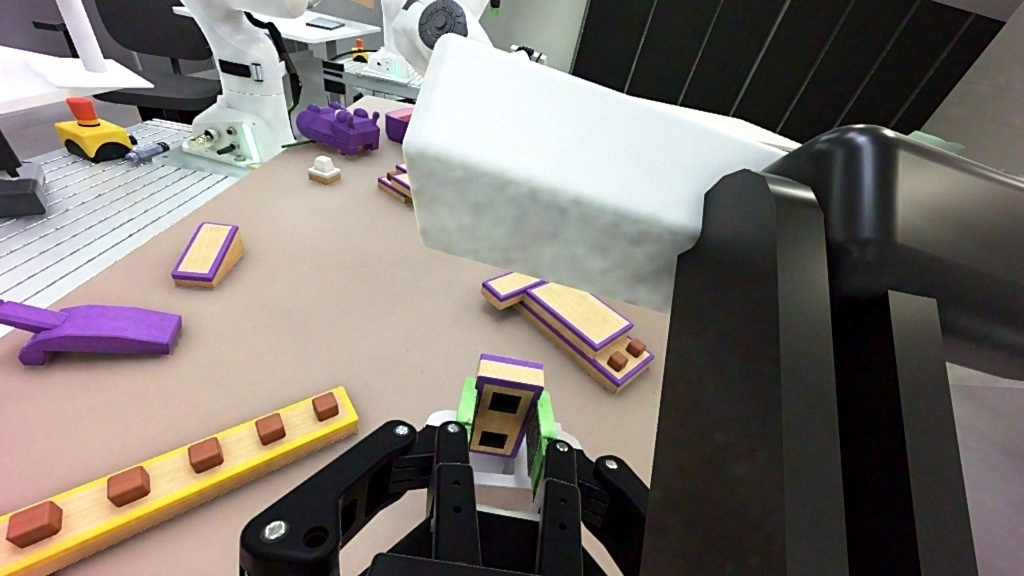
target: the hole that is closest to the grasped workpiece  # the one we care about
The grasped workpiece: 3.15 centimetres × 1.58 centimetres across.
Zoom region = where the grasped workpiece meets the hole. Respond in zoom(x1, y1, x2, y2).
zoom(400, 350, 550, 500)
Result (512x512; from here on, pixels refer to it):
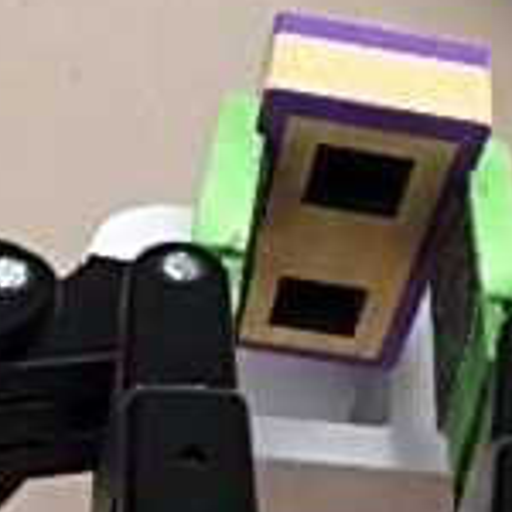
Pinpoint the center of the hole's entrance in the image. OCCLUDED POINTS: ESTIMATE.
(288, 362)
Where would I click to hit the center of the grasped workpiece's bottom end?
(305, 316)
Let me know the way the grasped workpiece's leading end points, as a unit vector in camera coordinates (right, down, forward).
[-0.21, 0.79, 0.58]
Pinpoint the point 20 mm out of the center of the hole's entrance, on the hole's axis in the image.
(307, 295)
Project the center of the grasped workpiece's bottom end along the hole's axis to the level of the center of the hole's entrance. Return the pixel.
(302, 325)
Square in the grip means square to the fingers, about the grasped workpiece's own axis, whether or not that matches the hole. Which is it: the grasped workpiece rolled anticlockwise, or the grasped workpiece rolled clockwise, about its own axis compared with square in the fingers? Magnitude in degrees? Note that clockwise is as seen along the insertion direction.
anticlockwise, 1°
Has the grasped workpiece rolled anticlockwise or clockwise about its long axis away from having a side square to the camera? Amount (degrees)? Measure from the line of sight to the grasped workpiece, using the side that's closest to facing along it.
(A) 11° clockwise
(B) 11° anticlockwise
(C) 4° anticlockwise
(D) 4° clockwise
B
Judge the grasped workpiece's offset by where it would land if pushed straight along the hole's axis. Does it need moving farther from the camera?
No.
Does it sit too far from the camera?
Yes.
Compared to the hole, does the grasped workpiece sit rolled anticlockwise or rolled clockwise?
clockwise
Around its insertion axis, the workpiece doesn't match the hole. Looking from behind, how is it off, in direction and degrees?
Clockwise by 3°
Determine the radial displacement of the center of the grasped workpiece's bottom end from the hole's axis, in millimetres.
7.0 mm
